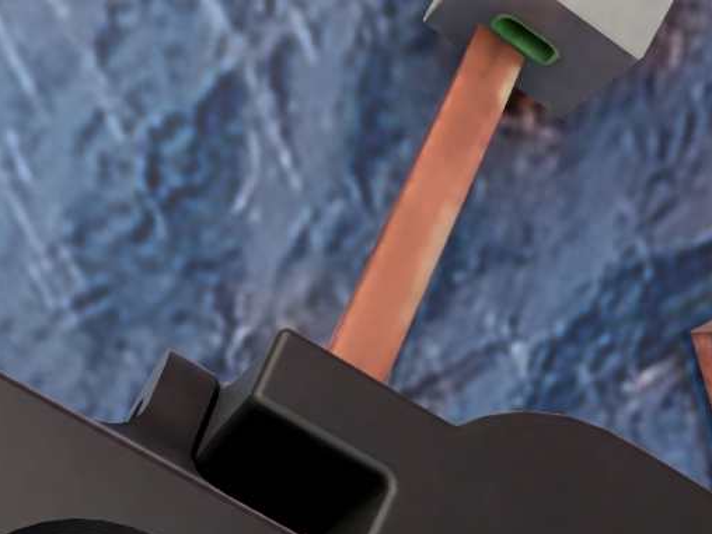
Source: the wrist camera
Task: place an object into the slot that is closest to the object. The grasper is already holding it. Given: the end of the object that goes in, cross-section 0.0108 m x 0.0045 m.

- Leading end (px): (501, 41)
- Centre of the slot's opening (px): (524, 39)
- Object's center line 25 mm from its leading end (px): (451, 148)
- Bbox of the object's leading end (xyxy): [478, 23, 525, 59]

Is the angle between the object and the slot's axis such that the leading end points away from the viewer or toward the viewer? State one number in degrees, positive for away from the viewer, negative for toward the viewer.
14.0

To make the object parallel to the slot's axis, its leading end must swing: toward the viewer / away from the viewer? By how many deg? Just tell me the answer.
14.0° toward

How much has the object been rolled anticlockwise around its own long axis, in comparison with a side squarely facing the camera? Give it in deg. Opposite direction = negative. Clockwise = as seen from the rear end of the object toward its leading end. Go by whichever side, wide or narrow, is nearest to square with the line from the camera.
-15.9

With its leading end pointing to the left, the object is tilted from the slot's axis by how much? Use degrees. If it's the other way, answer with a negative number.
2.6

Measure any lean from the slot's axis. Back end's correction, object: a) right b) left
b

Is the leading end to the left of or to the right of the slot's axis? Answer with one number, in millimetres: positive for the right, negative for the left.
-3.5
